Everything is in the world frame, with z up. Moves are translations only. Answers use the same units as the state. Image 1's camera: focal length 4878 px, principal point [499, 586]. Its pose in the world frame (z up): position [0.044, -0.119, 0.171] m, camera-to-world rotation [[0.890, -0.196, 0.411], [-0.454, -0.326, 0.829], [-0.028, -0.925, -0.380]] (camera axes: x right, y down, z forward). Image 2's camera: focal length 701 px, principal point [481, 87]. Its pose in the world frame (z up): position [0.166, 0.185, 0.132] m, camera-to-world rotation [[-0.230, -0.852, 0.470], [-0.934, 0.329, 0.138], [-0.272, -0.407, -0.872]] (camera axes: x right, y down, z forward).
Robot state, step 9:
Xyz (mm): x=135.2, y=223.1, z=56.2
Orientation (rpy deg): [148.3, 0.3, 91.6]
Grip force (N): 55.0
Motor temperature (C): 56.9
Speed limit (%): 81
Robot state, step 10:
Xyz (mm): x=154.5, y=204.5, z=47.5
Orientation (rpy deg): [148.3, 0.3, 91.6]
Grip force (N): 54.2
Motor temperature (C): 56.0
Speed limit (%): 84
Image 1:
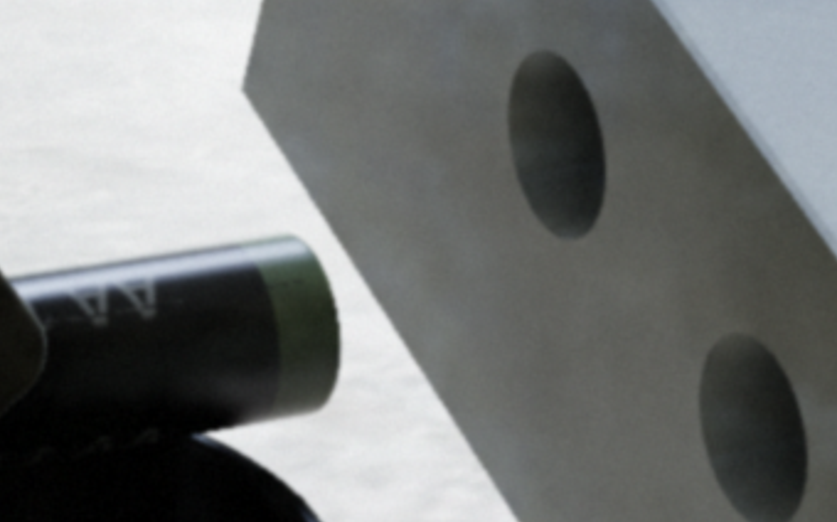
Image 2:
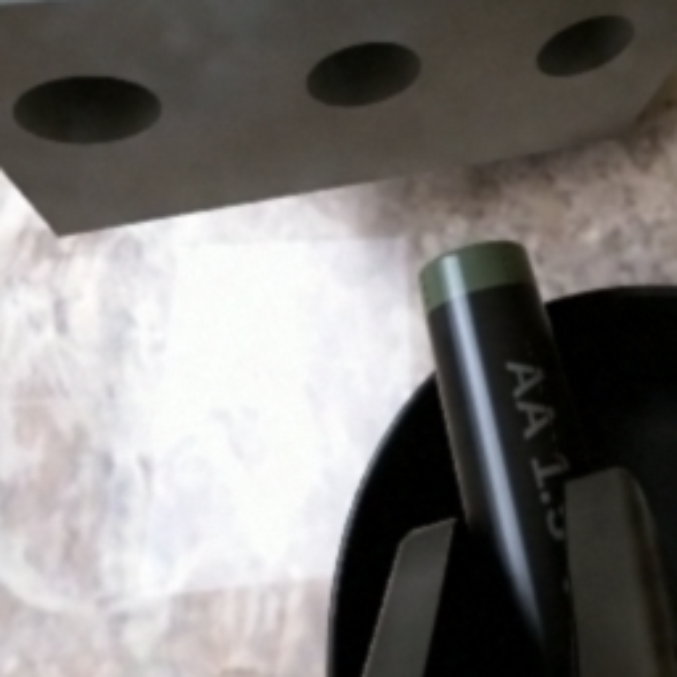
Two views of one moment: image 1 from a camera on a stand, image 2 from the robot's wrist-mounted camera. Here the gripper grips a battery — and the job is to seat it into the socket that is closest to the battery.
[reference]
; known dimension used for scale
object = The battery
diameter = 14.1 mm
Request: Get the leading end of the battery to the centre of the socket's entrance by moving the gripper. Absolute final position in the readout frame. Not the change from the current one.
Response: x=179.0, y=210.9, z=55.8
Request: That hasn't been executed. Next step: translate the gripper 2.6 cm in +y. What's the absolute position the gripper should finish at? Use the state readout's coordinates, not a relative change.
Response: x=154.5, y=230.5, z=47.5
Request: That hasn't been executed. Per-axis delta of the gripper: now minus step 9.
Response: x=19.3, y=-18.6, z=-8.7
